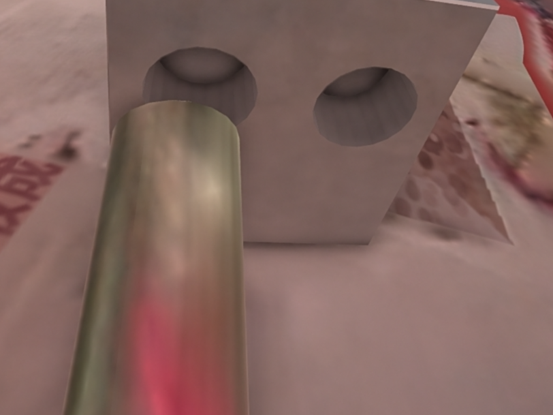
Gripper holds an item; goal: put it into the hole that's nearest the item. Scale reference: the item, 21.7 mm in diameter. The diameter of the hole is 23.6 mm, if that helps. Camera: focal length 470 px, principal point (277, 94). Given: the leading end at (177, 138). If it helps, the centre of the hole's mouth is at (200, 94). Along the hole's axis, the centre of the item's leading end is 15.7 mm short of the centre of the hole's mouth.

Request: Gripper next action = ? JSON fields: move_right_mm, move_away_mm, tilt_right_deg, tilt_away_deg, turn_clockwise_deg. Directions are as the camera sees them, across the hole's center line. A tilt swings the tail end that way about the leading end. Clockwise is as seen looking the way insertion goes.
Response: {"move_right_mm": 3.8, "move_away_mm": 2.5, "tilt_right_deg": -1, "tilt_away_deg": -9, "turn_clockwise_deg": 0}
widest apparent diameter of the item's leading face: 126 px
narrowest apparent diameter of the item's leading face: 73 px
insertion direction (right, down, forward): [-0.10, -0.64, 0.77]
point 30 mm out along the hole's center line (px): (195, 213)
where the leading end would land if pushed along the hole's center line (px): (182, 83)
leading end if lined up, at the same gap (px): (198, 148)
